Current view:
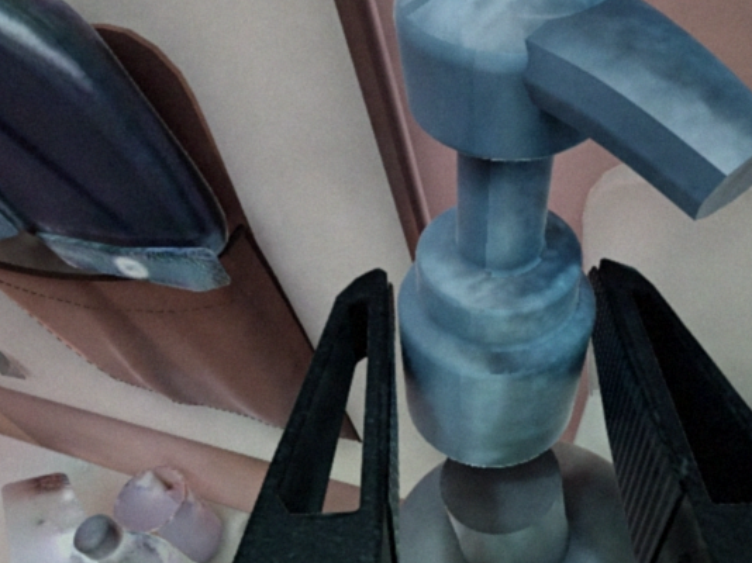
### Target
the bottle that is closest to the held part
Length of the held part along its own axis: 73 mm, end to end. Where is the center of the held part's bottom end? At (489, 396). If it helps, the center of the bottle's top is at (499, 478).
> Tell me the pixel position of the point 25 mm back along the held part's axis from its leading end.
(495, 301)
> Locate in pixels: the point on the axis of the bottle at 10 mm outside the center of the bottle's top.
(492, 451)
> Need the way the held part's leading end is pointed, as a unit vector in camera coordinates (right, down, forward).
[0.03, 0.57, 0.82]
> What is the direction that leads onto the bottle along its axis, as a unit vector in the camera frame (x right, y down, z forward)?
[0.20, 0.58, 0.79]
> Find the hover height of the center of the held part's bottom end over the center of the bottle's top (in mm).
18
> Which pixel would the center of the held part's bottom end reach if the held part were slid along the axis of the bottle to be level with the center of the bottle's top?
(501, 449)
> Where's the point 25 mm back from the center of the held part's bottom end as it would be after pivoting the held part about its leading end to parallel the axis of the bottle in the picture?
(466, 300)
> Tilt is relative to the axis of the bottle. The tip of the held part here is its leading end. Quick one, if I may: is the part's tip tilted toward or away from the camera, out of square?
Away
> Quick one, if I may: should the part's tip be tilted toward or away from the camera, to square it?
Toward
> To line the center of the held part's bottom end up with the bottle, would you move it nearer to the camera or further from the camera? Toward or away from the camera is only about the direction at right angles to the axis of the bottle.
nearer
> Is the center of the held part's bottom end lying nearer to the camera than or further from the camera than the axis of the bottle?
further
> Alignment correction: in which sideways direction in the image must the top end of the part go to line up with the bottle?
Left
